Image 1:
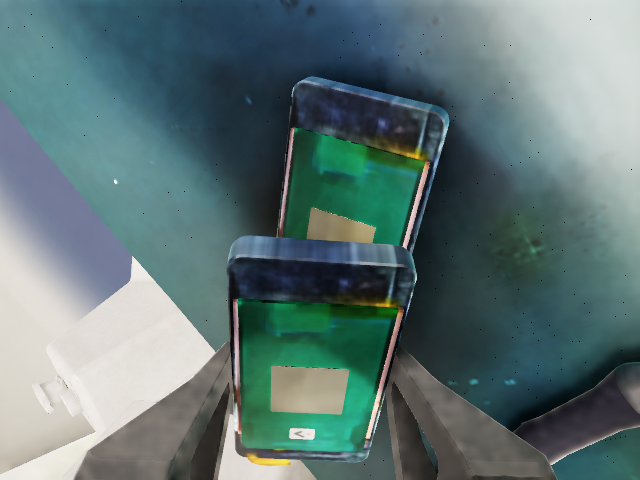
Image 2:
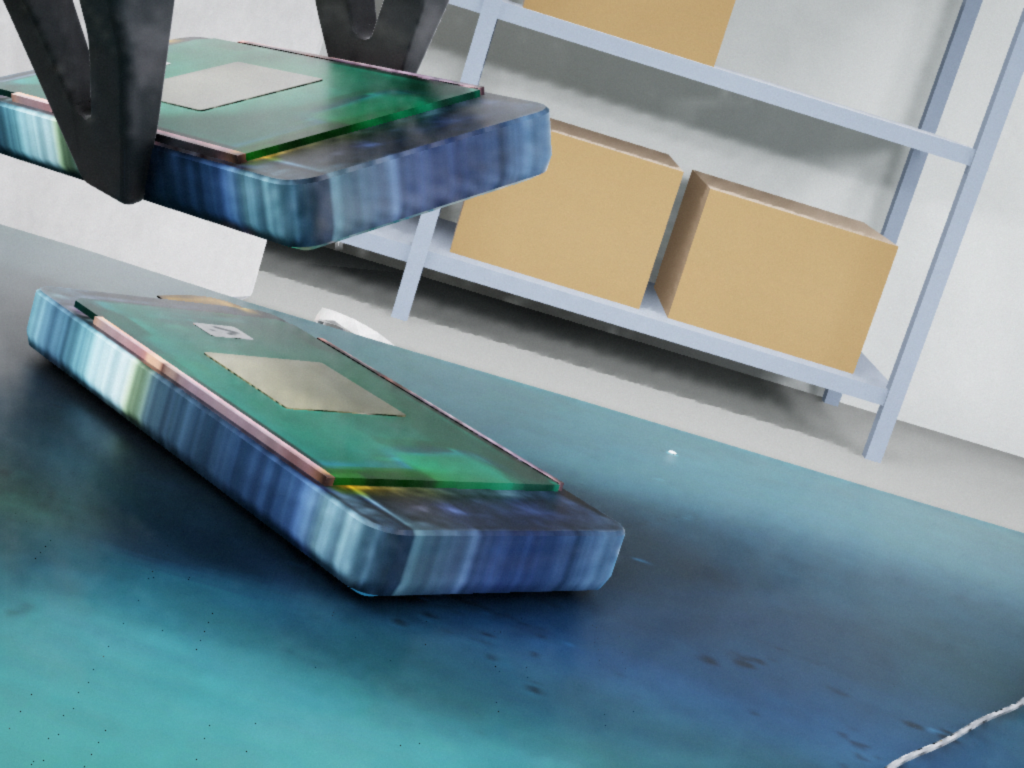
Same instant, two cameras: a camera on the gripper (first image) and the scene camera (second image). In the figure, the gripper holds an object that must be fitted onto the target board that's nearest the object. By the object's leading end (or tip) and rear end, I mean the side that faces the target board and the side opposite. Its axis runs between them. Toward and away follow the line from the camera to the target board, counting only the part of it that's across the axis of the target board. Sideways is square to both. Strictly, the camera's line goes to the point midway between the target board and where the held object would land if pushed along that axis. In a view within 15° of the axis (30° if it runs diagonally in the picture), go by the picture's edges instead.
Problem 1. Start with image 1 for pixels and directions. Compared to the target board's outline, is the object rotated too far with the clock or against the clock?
against
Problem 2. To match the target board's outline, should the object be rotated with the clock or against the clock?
with
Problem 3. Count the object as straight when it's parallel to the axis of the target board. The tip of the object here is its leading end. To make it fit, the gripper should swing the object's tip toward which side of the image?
Right
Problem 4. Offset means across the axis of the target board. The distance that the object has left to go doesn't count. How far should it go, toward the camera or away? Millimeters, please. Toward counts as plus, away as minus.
+26.7 mm
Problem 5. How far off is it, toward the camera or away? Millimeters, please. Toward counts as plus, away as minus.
-26.7 mm
